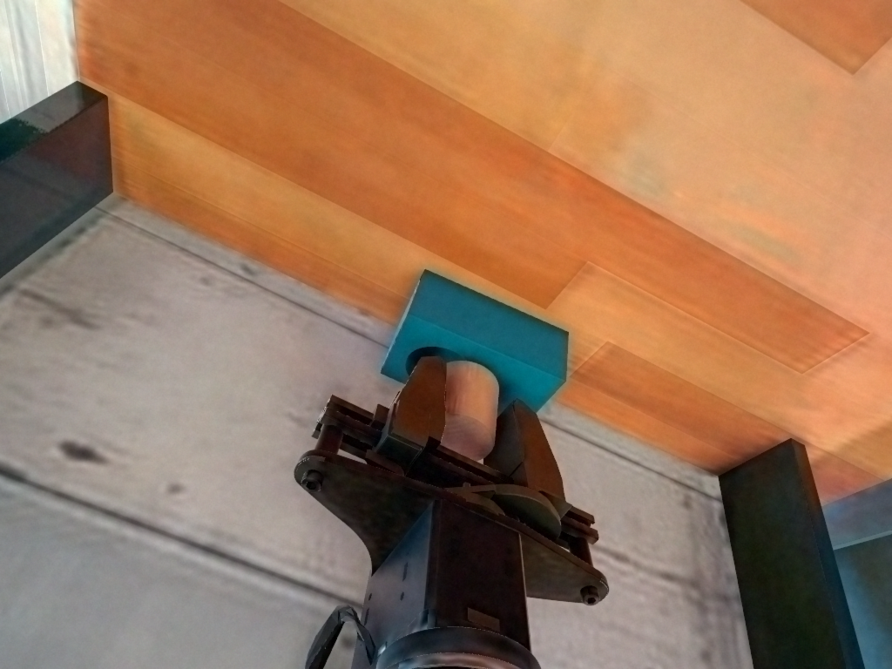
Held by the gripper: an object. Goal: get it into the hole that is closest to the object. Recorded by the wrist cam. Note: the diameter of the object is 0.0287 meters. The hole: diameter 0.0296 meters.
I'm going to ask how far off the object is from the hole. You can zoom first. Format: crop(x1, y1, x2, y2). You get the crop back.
crop(370, 310, 570, 510)
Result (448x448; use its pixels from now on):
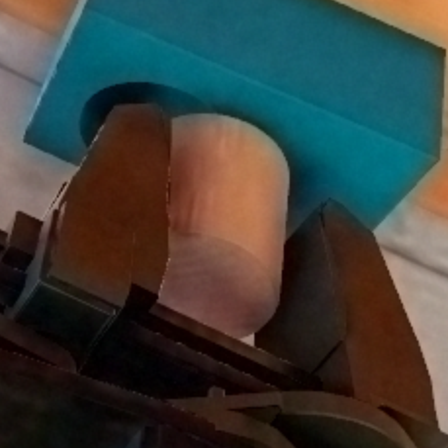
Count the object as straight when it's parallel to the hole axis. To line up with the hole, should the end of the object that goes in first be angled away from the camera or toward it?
toward
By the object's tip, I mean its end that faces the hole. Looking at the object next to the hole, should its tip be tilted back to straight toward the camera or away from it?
Its tip should be tilted back toward the camera.
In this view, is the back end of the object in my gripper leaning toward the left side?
No
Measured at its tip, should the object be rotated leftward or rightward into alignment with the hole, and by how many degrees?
Rightward, 2.8°
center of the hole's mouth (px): [155, 137]
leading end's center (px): [211, 169]
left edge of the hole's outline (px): [79, 118]
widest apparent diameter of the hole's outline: 157 px
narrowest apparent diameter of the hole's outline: 101 px
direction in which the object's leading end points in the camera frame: [0.14, -0.62, 0.77]
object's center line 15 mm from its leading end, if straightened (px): [196, 234]
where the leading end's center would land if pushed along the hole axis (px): [215, 151]
